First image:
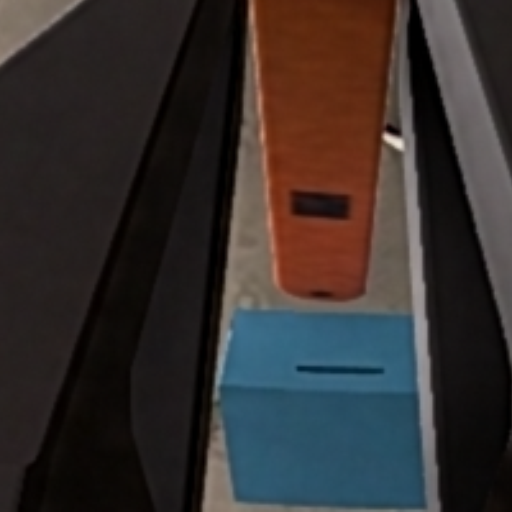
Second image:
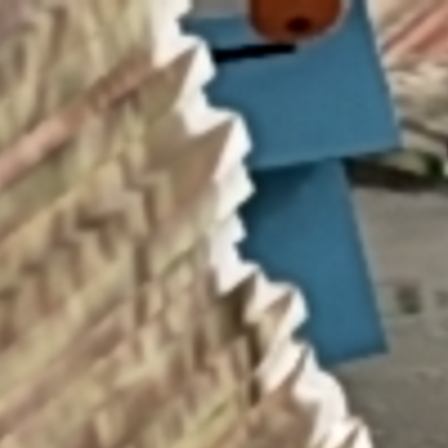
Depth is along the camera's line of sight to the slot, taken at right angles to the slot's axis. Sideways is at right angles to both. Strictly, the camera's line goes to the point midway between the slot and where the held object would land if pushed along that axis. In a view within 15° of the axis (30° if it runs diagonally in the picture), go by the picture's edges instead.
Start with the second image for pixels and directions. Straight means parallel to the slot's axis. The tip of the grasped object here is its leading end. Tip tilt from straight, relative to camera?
6° away from the camera.
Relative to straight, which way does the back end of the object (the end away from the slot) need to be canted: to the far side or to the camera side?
Far side
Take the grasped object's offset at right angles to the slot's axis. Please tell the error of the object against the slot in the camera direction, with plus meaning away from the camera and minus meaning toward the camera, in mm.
+2.4 mm
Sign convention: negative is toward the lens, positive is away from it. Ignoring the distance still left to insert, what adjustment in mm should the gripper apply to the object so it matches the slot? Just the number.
-2.4
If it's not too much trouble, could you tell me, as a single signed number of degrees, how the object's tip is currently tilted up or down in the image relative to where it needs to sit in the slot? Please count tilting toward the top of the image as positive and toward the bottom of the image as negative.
-31°
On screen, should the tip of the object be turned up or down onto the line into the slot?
up
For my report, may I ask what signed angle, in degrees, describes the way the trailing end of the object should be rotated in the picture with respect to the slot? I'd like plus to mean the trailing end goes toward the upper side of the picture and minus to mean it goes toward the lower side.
-31°
